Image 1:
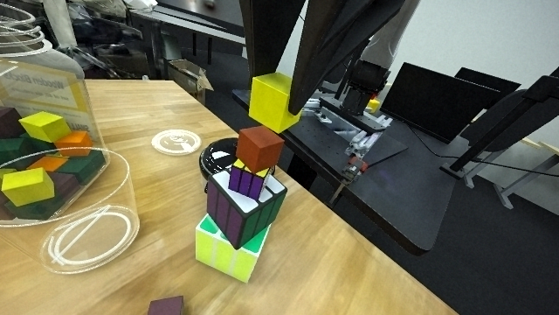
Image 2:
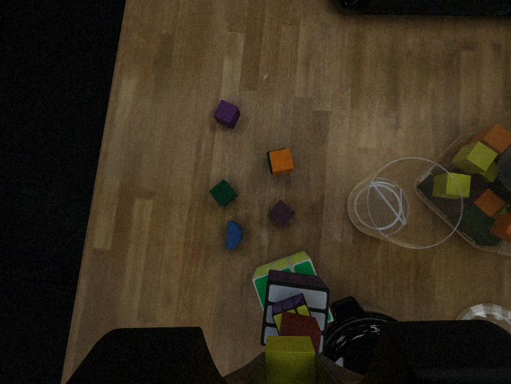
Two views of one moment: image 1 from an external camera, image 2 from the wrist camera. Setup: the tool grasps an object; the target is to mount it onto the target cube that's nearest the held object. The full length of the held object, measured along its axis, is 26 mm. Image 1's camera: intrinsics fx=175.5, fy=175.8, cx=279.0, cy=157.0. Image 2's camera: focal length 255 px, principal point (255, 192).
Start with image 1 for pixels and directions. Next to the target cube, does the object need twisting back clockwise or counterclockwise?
clockwise
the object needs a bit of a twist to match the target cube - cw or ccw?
cw
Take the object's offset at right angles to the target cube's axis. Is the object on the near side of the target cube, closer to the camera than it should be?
Yes
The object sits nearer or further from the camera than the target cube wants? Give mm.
Nearer, 5 mm.
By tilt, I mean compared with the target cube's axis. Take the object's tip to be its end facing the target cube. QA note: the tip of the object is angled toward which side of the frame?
Right
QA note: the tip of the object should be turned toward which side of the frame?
Left
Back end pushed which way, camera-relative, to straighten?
Away from the camera.
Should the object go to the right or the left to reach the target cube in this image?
The left
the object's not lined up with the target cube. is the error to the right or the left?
to the right
